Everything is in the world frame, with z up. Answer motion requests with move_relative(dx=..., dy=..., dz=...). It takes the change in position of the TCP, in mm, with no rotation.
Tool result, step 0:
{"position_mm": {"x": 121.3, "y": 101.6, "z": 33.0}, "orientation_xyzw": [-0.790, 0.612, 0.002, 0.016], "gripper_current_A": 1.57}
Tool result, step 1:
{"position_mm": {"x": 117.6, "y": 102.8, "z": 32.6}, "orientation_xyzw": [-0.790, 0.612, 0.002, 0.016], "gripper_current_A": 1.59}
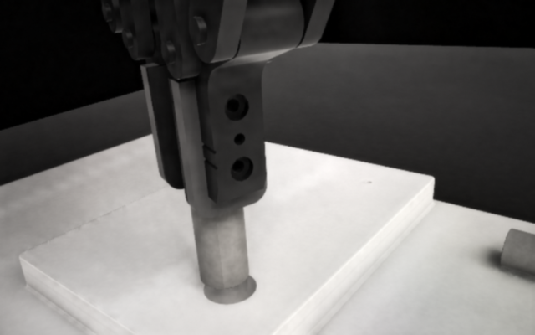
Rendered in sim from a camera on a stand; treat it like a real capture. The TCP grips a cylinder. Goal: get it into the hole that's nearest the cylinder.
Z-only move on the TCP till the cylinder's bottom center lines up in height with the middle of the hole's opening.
move_relative(dx=0.0, dy=0.0, dz=-2.4)

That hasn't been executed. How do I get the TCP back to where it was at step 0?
move_relative(dx=3.7, dy=-1.2, dz=0.4)
